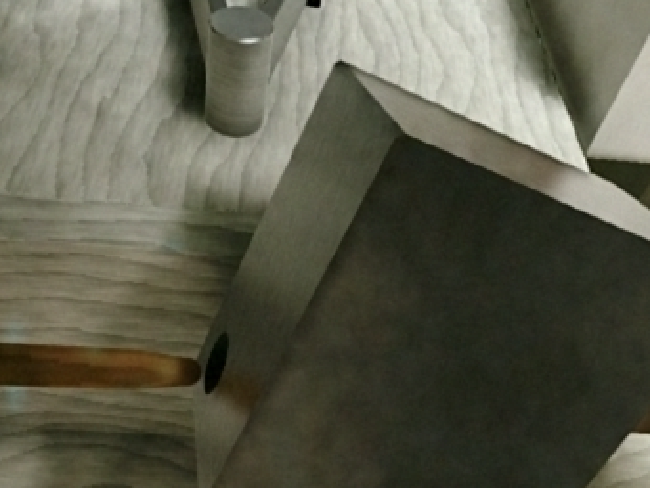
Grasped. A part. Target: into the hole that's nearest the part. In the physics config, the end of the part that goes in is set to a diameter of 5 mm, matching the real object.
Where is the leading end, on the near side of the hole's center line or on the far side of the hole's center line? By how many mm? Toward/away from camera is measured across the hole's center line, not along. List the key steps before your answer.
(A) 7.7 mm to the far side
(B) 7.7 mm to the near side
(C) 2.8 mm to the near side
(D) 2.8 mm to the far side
Leading end at (200, 372), hole at (216, 362)
Gap along the axis ≈ 0.8 mm
Pushed straight in, it lands at (206, 374)
Its miss has a component of 5.6 px to the far side
Scale that way ≈ 2.01 px/mm
Offset = 5.6 / 2.01 = 2.8 mm
So: D

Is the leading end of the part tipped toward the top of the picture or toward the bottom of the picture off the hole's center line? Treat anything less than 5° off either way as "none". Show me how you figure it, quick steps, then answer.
Leading end at (200, 372)
20 mm back along its center line: (37, 365)
If it were straight, that would be at (43, 325)
The difference has a component of 39.8 px toward the bottom of the picture
At about 8.54 px/mm, that's 39.8 / 8.54 = 4.7 mm
Its back end leans asin(4.7 / 20) = 14° that way, so its leading end points toward the top of the picture
So: Up

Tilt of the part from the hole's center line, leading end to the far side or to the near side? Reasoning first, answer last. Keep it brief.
If it were straight, the part would be seen about 76° from end-on
It's seen about 72° from end-on
Its back end leans 76 - 72 = 4° to the near side, so its leading end points to the far side
So: Far side

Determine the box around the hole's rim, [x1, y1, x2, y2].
[203, 331, 229, 394]

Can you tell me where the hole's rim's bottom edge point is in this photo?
(206, 394)

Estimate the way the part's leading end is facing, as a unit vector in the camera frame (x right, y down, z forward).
[0.92, 0.06, 0.39]

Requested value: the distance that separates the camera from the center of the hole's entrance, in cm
9.6 cm

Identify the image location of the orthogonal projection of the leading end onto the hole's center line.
(210, 360)
